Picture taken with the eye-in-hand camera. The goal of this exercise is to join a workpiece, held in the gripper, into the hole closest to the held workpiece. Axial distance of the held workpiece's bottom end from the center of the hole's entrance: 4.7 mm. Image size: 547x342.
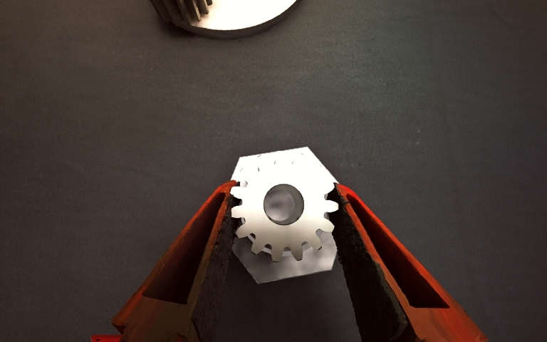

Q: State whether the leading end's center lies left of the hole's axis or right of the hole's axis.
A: left
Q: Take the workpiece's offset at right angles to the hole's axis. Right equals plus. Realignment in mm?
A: 2.6 mm
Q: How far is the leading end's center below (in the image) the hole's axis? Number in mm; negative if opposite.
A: -3.3
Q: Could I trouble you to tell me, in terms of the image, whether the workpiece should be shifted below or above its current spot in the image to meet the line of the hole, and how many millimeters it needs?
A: Below, 3.3 mm
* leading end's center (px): (279, 205)
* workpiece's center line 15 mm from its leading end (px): (281, 204)
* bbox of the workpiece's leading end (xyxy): [236, 163, 322, 249]
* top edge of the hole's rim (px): (283, 169)
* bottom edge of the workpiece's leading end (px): (279, 250)
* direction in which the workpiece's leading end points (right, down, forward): [-0.04, 0.17, 0.99]
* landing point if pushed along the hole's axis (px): (278, 205)
